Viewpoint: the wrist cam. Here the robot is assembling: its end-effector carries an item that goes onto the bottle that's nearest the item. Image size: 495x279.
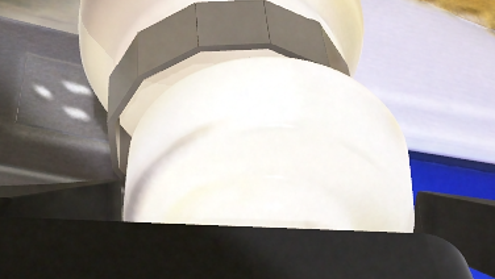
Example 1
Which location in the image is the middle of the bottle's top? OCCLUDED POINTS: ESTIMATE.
(233, 141)

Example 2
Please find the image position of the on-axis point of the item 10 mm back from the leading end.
(268, 206)

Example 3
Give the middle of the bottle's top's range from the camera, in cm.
19.2 cm

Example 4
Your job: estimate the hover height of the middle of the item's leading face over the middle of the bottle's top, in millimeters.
7 mm

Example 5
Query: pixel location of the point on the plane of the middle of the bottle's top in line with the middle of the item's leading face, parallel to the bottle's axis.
(264, 140)

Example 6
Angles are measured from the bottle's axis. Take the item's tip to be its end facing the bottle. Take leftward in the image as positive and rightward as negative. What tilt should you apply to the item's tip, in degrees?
6°
